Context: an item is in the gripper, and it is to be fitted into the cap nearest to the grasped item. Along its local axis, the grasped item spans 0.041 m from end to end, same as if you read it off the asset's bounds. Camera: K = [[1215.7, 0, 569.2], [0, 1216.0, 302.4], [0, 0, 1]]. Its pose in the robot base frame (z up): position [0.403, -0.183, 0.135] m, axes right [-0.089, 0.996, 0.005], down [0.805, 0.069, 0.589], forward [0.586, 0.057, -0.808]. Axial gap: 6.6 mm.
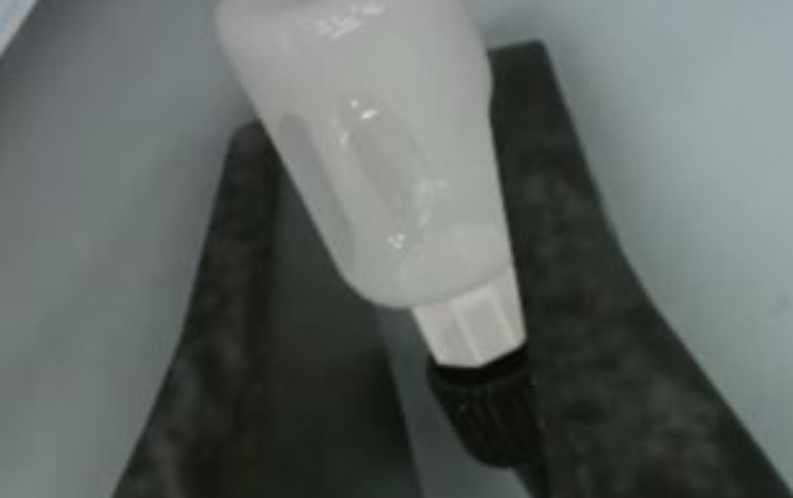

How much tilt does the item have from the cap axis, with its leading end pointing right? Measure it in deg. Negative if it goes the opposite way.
-1
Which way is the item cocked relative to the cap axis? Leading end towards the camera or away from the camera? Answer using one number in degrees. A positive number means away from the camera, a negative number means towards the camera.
3
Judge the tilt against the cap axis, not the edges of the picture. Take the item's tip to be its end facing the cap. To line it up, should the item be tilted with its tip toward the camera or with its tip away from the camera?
Tilt it 3° with its tip toward the camera.
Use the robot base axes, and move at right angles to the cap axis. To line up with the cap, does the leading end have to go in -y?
Yes
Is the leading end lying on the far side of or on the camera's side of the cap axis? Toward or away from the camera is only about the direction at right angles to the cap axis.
Camera's side
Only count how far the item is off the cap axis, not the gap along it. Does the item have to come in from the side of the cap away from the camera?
No
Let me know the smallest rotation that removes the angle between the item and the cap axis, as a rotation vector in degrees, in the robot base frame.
[1, -2, 2]
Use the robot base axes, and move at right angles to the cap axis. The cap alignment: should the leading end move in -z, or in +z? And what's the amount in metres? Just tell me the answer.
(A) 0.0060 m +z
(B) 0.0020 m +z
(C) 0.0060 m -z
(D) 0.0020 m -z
C
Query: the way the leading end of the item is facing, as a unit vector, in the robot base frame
[0.93, 0.37, -0.04]
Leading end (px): (482, 327)
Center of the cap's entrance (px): (490, 344)
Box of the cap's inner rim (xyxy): [433, 304, 549, 386]
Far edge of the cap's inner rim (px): (476, 313)
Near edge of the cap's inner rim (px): (505, 377)
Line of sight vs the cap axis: 56°
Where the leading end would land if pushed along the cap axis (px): (504, 374)
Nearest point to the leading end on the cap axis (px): (468, 298)
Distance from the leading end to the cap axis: 0.0063 m
